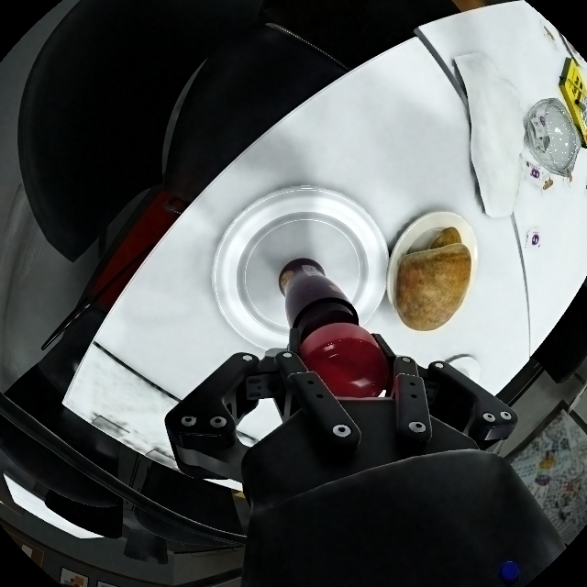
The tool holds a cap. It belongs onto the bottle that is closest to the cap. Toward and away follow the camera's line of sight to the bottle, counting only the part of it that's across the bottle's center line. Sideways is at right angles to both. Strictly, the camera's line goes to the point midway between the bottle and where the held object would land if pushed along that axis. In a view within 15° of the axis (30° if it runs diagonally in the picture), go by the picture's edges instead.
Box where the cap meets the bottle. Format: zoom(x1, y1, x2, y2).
zoom(270, 280, 390, 400)
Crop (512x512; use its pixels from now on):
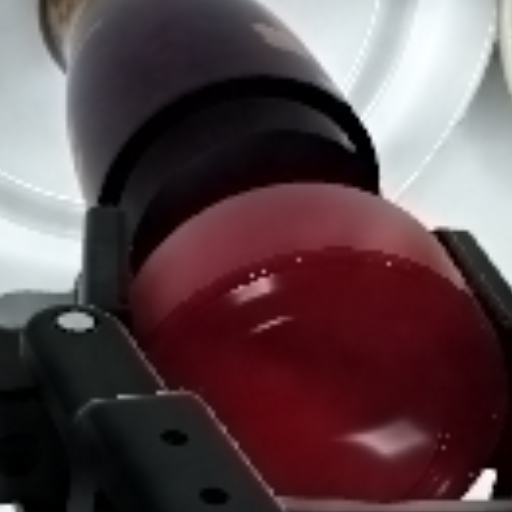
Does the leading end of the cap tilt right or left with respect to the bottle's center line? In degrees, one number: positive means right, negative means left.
5
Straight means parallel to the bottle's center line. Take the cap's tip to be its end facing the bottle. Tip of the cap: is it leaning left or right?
Right.
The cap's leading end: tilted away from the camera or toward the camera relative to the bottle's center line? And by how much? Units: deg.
12° away
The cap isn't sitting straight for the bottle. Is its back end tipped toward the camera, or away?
Toward
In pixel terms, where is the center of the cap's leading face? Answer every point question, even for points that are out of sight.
[293, 344]
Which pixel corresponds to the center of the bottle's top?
[261, 247]
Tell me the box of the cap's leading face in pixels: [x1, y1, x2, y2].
[115, 180, 463, 483]
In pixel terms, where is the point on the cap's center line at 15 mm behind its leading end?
[309, 403]
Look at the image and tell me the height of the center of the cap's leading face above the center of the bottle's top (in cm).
2.37
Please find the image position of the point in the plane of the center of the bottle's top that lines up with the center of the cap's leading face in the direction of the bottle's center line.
[248, 250]
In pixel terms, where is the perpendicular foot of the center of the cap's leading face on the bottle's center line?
[307, 340]
